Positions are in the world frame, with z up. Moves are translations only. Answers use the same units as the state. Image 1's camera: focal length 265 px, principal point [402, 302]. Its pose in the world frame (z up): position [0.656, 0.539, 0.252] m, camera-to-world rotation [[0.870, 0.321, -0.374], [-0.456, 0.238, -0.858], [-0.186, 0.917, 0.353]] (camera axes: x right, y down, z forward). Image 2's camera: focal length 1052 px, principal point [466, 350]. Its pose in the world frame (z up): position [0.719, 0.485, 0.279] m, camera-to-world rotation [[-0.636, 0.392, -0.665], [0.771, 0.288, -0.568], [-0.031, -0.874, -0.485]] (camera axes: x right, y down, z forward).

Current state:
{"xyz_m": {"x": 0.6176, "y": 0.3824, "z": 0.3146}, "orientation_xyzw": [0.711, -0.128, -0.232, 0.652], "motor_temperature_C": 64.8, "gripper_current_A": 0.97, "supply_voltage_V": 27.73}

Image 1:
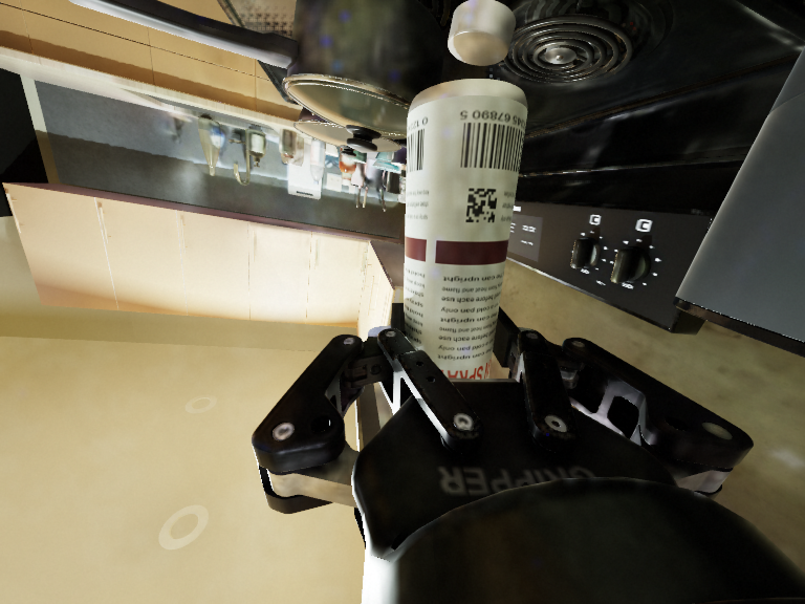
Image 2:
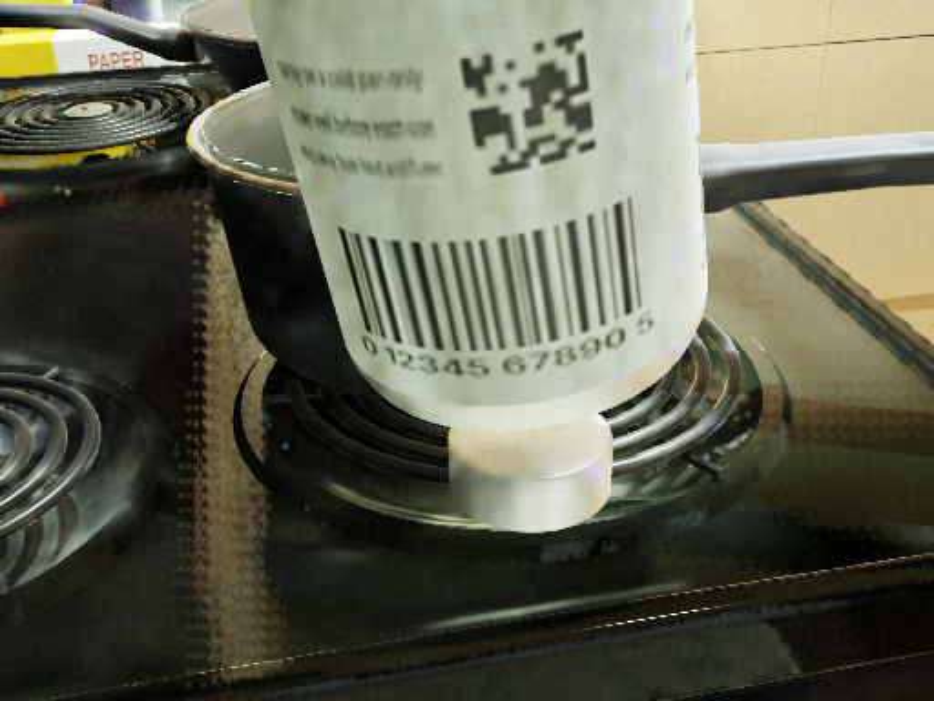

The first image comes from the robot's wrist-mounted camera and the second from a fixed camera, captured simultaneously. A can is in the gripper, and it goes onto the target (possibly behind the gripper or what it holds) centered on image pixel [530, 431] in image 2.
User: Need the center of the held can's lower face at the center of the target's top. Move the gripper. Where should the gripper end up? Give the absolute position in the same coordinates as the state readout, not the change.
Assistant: {"x": 0.6171, "y": 0.3825, "z": 0.2956}
